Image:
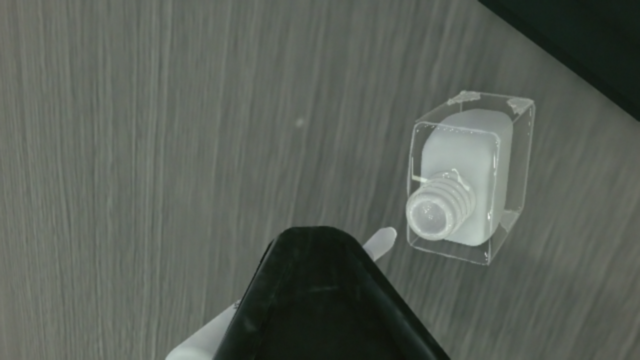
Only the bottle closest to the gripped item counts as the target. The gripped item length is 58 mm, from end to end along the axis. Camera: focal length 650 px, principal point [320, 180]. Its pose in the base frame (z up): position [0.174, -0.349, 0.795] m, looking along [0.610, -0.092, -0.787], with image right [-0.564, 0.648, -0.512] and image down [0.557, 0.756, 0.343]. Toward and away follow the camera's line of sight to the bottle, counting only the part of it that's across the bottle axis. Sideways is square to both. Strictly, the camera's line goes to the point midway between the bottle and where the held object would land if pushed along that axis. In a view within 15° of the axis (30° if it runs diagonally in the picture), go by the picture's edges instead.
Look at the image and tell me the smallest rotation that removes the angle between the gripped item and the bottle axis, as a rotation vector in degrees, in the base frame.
[-1, 1, 0]

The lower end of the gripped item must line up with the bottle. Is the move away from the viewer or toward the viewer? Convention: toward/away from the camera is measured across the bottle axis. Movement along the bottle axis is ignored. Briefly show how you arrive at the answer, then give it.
Leading end at [392, 232], bottle at [428, 218]
Gap along the axis ≈ 7.0 mm
Pushed straight in, it lands at [406, 219]
Its miss has a component of 16.2 px away from the viewer
Scale that way ≈ 4.01 px/mm
Offset = 16.2 / 4.01 = 4.0 mm
Answer: toward

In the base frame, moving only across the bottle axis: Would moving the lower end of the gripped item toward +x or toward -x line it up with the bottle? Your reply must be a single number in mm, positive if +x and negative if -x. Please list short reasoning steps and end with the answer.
Move toward the bottom of the picture ≈ 3.1 mm, along [-0.09, 1.00, 0.00]
Move away from the viewer ≈ -4.0 mm, along [1.00, 0.09, 0.00]
x: 3.1 × -0.09 + -4.0 × 1.0 = -4.3 mm
Answer: -4.3

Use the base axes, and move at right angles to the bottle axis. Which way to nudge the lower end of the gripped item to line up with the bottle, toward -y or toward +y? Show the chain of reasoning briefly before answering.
Move toward the bottom of the picture ≈ 3.1 mm, along [-0.09, 1.00, 0.00]
Move away from the viewer ≈ -4.0 mm, along [1.00, 0.09, 0.00]
y: 3.1 × 1.0 + -4.0 × 0.09 = 2.7 mm
Answer: +y

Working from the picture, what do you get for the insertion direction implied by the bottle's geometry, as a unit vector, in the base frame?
[0.00, 0.00, -1.00]
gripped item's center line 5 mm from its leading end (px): [381, 242]
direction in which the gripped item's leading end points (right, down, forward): [0.52, -0.32, 0.79]
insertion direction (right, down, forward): [0.51, -0.34, 0.79]
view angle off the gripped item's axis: 35°
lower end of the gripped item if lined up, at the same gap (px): [415, 232]
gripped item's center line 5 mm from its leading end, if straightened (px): [381, 243]
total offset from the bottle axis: 5.1 mm
